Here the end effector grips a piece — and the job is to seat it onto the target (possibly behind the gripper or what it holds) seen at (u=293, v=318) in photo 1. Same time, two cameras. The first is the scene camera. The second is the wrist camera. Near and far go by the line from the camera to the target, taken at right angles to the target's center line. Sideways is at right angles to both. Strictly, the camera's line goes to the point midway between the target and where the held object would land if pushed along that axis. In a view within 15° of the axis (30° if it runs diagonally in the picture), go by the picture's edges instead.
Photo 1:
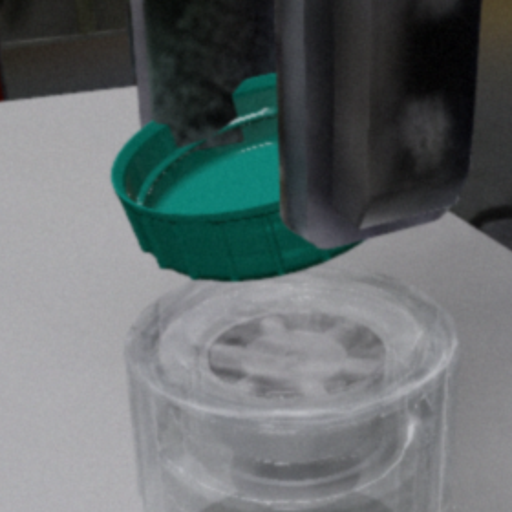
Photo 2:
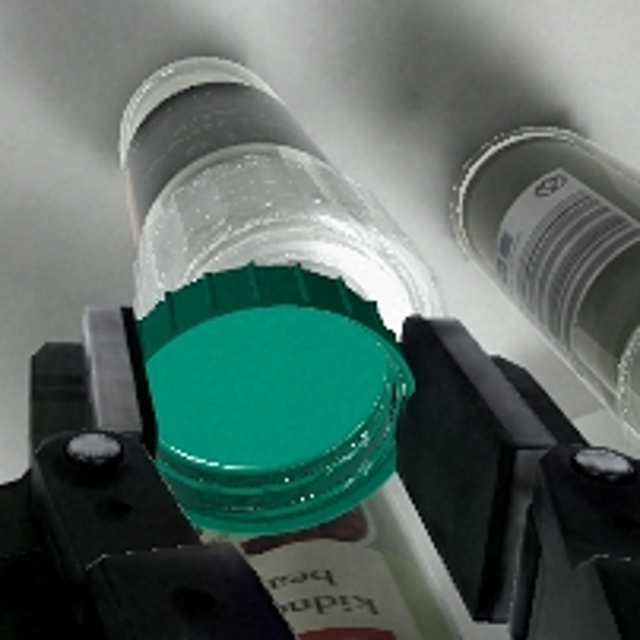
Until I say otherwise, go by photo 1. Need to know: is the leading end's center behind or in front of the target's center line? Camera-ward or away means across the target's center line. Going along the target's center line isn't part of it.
behind

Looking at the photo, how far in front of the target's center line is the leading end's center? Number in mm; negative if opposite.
-9.2

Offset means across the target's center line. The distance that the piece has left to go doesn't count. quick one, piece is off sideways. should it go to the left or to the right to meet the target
to the right

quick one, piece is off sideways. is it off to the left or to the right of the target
to the left

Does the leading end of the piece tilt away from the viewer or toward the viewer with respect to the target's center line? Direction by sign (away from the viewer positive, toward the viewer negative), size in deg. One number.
7.9

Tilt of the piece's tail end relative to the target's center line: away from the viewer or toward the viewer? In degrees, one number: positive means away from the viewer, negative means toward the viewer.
-7.9

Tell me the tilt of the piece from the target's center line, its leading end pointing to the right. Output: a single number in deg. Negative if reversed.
12.9
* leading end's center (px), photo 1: (278, 207)
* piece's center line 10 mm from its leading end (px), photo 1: (260, 145)
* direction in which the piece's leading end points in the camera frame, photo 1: [0.20, 0.79, 0.58]
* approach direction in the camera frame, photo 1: [-0.01, 0.89, 0.46]
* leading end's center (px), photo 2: (254, 369)
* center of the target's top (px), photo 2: (298, 351)
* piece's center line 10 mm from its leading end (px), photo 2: (264, 418)
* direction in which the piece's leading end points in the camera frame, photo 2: [0.02, -0.52, 0.86]
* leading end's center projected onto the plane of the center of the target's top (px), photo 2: (241, 332)
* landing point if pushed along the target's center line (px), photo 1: (280, 289)

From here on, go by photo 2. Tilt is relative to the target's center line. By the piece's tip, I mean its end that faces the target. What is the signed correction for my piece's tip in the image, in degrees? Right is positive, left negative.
-5.8°
